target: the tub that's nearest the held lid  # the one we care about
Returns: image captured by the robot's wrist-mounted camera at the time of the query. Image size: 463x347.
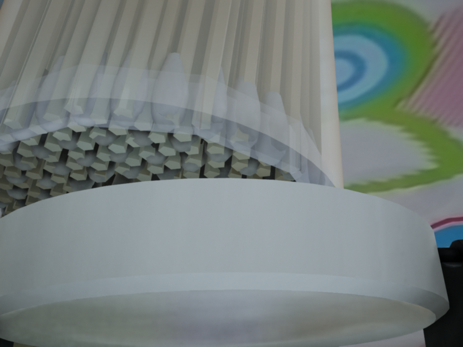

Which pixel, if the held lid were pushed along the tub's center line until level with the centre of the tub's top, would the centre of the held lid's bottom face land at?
[216, 220]

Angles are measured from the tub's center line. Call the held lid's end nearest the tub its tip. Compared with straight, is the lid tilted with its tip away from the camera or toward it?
It's tilted with its tip toward the camera.

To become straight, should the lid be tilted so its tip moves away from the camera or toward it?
It should be tilted so its tip moves away from the camera.

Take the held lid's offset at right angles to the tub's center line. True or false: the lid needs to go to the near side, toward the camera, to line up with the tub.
False

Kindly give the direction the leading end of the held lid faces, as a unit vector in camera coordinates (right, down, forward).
[-0.03, -0.91, 0.41]

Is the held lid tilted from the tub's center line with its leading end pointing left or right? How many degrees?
left, 5.5°

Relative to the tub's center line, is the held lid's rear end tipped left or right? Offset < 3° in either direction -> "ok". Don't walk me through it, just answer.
right

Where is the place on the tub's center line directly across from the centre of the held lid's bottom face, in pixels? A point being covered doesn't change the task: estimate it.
[145, 264]

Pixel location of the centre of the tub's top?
[151, 223]

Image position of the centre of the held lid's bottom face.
[213, 261]

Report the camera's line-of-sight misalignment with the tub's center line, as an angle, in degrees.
66.4°

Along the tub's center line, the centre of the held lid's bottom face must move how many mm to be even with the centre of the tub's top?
6 mm
